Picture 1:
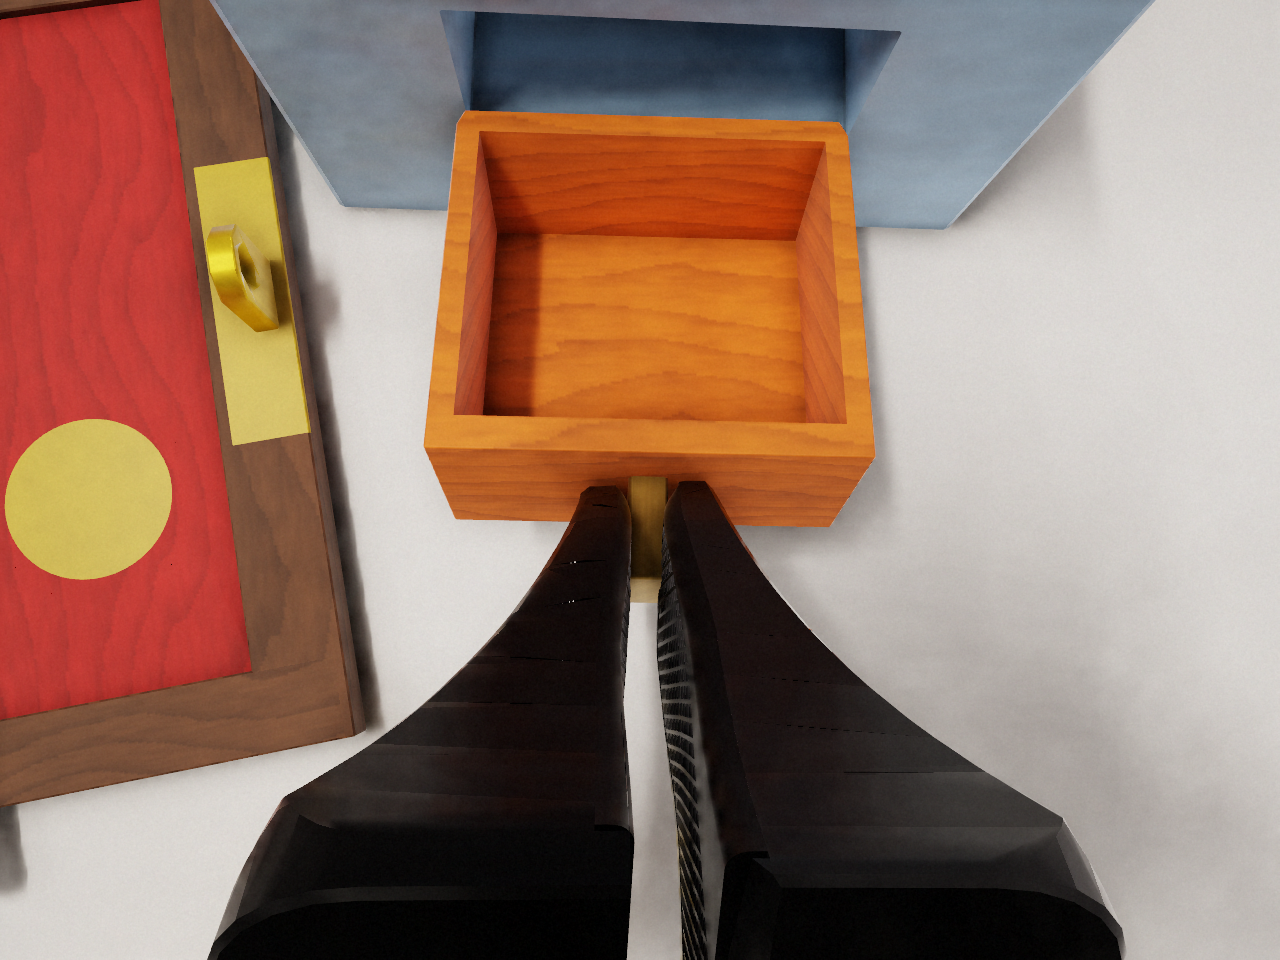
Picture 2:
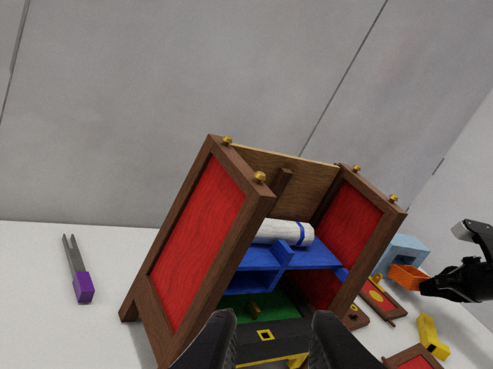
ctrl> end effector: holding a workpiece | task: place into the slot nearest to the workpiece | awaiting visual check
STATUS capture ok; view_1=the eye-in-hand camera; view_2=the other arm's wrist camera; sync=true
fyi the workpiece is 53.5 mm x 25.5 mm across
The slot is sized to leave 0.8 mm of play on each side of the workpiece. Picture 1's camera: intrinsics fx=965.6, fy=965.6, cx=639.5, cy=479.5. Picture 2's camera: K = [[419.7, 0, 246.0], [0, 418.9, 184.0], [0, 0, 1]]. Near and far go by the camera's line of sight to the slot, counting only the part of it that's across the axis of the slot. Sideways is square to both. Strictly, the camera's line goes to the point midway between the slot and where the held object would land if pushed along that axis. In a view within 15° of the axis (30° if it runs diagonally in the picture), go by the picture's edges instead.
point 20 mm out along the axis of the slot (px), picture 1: (662, 226)
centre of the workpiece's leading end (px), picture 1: (649, 172)
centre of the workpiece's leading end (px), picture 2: (398, 270)
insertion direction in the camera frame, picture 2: [-0.36, -0.53, 0.77]
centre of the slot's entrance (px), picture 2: (403, 261)
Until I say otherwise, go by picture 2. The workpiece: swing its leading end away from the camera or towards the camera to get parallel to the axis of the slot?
towards
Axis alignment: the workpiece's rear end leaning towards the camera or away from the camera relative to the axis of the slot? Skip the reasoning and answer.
towards
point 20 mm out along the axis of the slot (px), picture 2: (410, 269)
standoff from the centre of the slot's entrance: 4.4 mm
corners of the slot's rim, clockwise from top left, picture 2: (397, 254), (416, 257), (408, 268), (389, 265)
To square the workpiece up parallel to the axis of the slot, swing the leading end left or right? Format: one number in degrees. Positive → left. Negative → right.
-12.9
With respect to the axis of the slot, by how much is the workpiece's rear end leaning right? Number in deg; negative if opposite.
12.9
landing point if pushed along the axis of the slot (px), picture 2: (397, 268)
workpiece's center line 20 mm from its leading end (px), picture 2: (407, 275)
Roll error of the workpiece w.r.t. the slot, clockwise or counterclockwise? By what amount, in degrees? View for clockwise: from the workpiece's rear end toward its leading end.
0.8° counterclockwise
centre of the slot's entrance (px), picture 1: (665, 82)
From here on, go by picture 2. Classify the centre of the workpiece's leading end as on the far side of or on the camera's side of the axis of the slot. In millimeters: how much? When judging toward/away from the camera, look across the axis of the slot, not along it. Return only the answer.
6.2 mm to the far side
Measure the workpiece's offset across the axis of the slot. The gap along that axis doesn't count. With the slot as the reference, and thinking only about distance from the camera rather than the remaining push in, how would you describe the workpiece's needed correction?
Closer to the camera
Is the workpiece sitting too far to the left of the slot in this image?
Yes
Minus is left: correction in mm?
16.3 mm
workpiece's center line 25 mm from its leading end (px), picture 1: (648, 317)
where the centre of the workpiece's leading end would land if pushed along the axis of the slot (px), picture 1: (650, 145)
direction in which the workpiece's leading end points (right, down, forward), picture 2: [-0.45, -0.31, 0.84]
